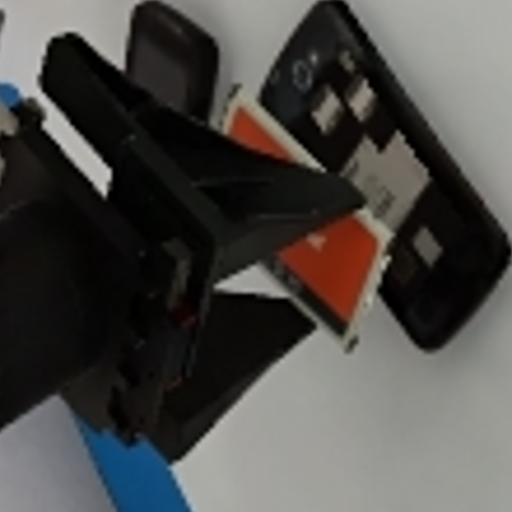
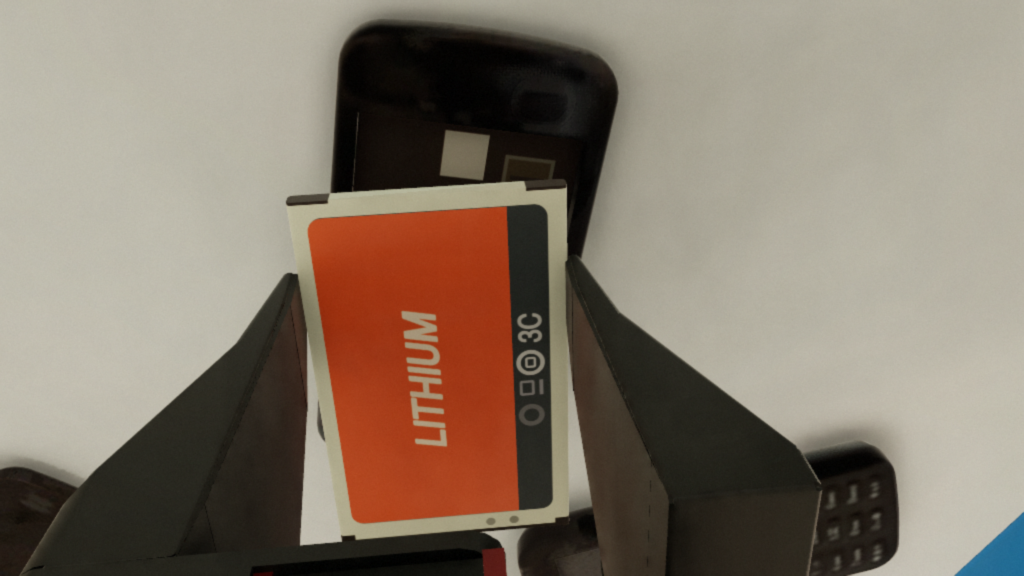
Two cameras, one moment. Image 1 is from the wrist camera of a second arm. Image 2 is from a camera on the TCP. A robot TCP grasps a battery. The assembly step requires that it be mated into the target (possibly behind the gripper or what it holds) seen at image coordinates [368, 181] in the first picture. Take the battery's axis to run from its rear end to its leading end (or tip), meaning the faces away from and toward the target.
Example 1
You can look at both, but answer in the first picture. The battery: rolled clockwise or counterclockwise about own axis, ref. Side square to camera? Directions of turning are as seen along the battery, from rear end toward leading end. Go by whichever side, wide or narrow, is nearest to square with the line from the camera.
Counterclockwise
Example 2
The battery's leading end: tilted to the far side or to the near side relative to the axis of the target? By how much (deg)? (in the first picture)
Far side, 2°
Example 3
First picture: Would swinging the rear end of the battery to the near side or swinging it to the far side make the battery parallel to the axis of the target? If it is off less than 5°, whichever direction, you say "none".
none
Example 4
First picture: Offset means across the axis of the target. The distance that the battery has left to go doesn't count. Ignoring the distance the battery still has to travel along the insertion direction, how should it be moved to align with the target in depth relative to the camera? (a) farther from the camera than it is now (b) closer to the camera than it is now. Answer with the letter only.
a
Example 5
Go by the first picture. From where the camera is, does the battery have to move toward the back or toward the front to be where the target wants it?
back
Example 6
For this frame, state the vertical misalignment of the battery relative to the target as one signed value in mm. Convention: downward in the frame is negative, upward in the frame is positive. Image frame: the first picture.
-1.1 mm
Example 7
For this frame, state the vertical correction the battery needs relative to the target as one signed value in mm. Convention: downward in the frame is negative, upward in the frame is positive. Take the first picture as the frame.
+1.1 mm
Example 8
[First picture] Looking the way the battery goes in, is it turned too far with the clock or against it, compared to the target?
Against it
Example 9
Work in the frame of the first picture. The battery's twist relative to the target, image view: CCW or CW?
CCW
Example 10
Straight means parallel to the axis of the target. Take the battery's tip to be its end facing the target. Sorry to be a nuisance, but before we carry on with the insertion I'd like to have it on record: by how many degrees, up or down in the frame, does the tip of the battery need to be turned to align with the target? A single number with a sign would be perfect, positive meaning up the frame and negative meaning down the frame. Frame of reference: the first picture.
-4°
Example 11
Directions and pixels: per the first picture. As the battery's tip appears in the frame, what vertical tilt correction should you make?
Tip tilted down
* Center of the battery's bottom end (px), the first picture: (293, 217)
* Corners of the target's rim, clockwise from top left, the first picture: (340, 42), (467, 226), (400, 317), (279, 141)
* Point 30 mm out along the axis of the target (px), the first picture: (314, 205)
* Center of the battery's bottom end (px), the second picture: (443, 372)
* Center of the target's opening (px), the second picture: (453, 280)
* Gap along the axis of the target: 45.4 mm
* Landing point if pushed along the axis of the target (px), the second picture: (441, 270)
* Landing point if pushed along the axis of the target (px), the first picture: (375, 181)
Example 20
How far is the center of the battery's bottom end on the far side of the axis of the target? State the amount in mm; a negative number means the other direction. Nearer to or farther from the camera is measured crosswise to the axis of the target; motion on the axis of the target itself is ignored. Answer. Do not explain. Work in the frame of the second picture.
-3.3
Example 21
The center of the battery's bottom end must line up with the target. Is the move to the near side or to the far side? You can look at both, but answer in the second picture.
Far side
